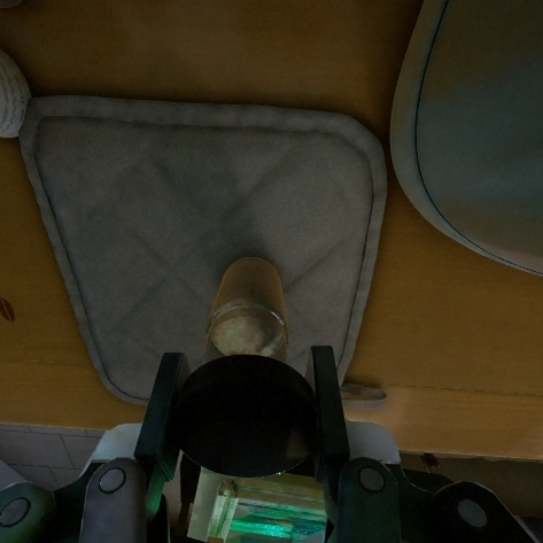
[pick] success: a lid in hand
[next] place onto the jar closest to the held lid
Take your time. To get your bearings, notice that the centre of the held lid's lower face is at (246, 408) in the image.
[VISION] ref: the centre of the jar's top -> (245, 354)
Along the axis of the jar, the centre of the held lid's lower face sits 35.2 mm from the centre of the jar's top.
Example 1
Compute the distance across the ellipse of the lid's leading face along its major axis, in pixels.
136

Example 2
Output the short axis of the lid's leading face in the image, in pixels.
97

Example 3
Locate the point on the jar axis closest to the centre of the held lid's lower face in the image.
(239, 413)

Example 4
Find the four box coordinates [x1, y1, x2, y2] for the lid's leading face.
[179, 353, 314, 451]

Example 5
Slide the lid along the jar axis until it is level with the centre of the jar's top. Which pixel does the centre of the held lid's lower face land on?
(251, 350)

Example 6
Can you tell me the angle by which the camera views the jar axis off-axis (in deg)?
33

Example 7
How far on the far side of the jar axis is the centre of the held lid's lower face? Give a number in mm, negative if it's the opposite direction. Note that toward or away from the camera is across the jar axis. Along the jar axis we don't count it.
-2.3

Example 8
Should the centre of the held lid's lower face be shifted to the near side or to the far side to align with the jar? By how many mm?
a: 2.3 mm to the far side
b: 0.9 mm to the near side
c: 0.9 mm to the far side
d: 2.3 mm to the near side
a

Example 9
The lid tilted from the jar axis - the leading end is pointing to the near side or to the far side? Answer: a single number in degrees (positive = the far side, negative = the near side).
-3

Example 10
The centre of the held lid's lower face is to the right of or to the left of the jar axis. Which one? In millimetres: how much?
2.2 mm right
